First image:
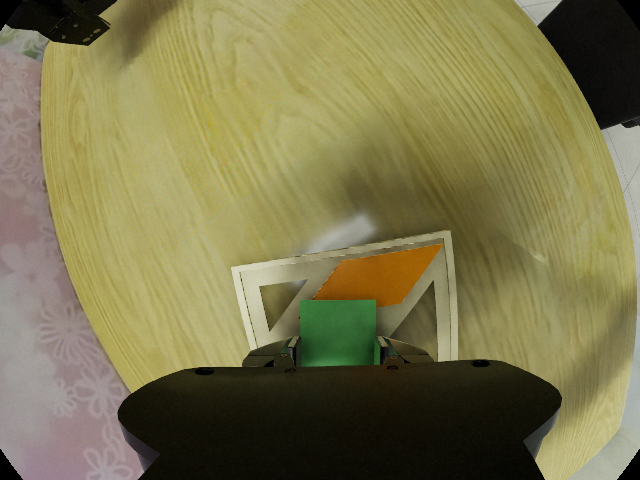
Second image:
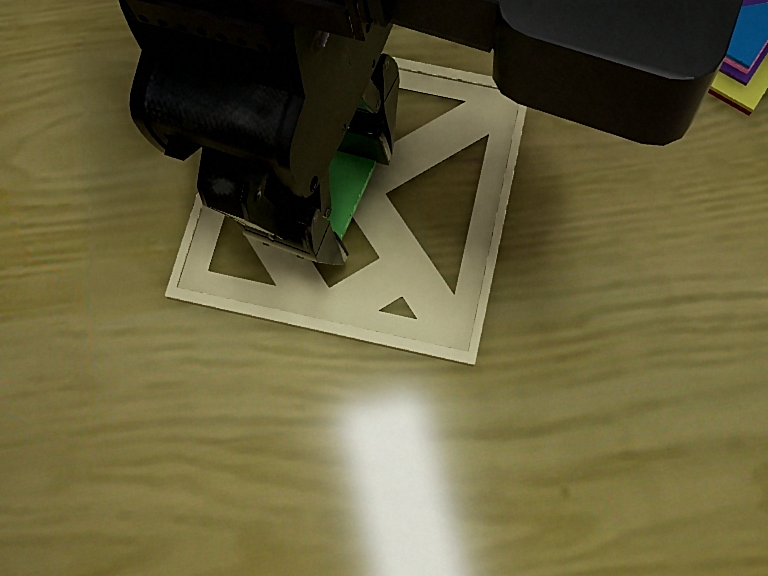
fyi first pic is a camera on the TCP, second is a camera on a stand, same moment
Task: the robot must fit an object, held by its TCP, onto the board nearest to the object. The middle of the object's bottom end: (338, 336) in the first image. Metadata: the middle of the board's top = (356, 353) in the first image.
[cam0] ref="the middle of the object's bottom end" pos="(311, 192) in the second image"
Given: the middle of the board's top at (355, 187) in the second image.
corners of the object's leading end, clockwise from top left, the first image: (300, 299), (375, 299), (374, 370), (301, 370)
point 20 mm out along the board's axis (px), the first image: (358, 370)
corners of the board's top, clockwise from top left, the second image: (254, 40), (521, 93), (468, 352), (176, 288)
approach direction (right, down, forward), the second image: [0.00, 0.31, 0.95]
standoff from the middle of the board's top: 7 mm
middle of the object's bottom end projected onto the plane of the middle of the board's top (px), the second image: (313, 198)
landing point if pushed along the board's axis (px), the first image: (338, 332)
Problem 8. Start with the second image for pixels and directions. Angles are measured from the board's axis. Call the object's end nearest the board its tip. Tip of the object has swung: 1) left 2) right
2
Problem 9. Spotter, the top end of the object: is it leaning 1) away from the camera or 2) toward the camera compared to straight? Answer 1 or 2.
1
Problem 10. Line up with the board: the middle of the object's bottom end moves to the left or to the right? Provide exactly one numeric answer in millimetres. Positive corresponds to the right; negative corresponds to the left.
19
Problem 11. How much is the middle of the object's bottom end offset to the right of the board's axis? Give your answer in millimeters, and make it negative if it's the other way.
-19
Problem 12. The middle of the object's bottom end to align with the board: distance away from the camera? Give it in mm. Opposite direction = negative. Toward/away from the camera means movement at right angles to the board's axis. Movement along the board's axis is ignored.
3
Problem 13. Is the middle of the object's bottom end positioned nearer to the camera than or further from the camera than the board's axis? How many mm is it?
nearer, 3 mm
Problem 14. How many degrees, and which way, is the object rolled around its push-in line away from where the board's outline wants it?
9° clockwise.
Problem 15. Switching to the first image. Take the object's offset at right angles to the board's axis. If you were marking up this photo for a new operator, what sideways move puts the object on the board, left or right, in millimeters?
Right, 10 mm
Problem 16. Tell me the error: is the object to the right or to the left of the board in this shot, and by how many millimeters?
To the left, 10 millimeters
